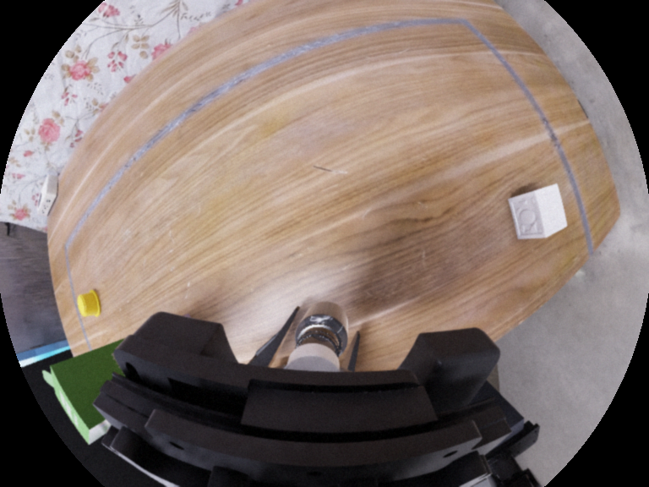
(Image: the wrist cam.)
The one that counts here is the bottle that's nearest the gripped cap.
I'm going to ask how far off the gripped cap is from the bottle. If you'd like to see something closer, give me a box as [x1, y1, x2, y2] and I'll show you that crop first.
[250, 300, 350, 400]
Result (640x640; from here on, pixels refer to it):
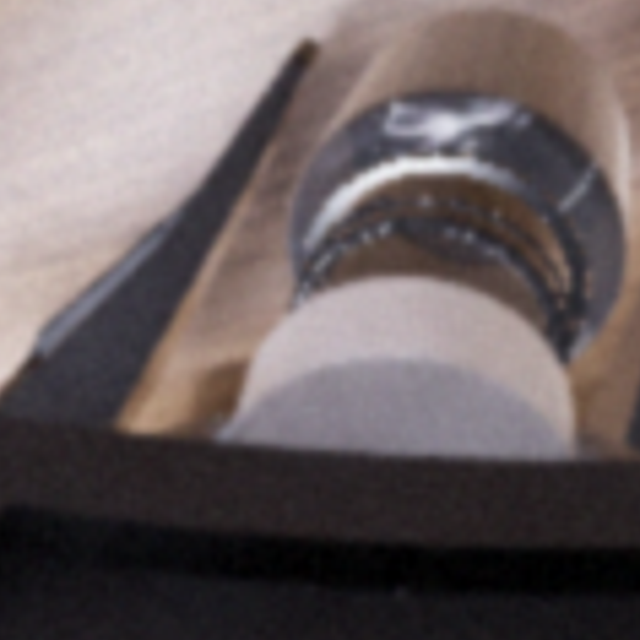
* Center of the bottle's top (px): (425, 346)
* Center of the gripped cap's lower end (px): (407, 418)
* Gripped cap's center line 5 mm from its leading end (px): (405, 440)
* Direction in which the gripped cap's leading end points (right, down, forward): [0.01, 0.00, 1.00]
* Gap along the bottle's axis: 7.4 mm
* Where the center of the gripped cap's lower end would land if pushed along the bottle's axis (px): (416, 389)
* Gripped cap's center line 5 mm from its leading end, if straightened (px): (400, 440)
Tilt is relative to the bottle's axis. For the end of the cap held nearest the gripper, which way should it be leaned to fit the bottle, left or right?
left
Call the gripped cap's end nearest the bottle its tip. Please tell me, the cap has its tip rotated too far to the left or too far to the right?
Too far to the left.
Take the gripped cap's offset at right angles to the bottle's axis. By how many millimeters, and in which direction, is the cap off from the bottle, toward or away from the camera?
6.0 mm away from the camera
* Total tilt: 5°
